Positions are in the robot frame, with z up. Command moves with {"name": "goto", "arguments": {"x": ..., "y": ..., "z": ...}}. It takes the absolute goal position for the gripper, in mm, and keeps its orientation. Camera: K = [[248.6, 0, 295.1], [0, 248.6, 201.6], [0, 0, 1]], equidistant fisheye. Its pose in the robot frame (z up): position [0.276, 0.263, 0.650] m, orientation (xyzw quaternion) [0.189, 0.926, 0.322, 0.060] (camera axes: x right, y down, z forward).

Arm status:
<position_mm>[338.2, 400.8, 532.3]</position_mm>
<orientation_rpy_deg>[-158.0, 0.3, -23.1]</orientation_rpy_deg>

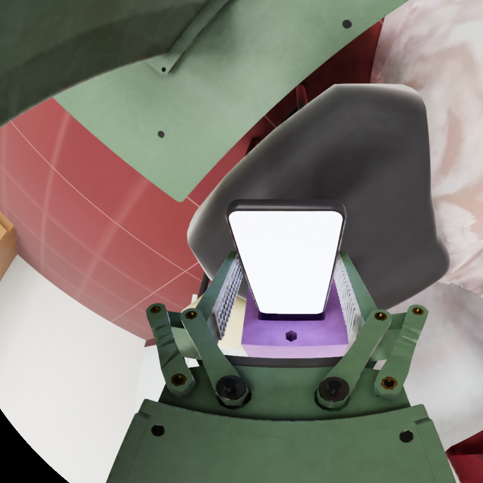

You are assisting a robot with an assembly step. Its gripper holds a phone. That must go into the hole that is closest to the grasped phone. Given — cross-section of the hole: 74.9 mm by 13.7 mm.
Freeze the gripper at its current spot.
{"name": "goto", "arguments": {"x": 338.2, "y": 400.8, "z": 532.3}}
